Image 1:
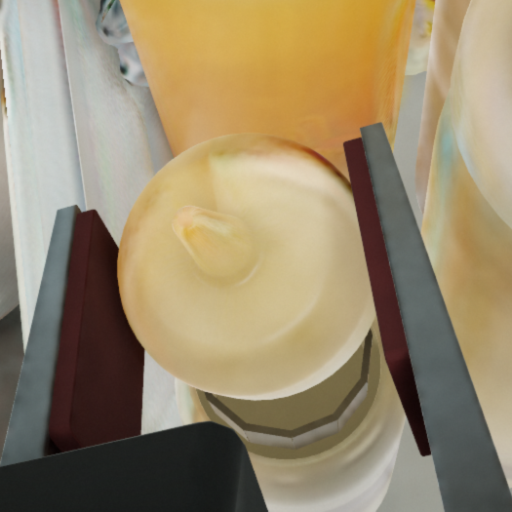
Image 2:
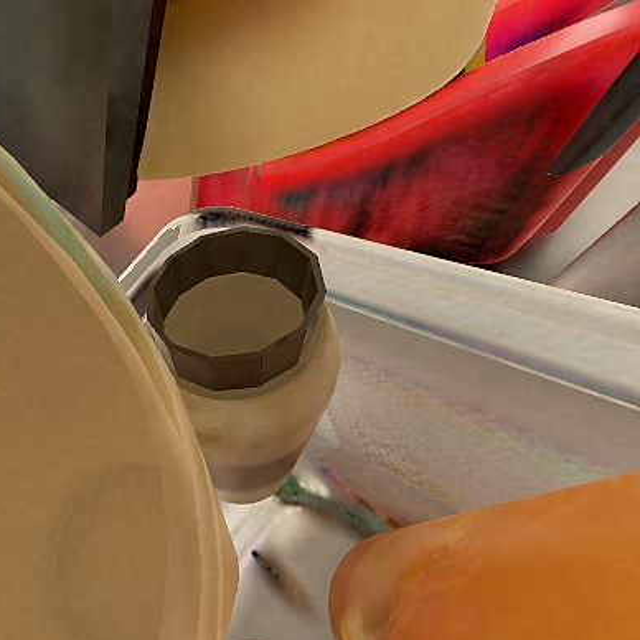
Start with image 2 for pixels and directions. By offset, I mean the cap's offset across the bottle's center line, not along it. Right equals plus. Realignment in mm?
-3 mm

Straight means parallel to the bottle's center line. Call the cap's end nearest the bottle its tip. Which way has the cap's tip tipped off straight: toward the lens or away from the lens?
Toward the lens, by 13°.

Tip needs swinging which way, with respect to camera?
Away from the camera.

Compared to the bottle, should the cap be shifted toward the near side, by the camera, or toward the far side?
Toward the far side, 1 mm.

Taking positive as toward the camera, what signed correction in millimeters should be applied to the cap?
-1 mm
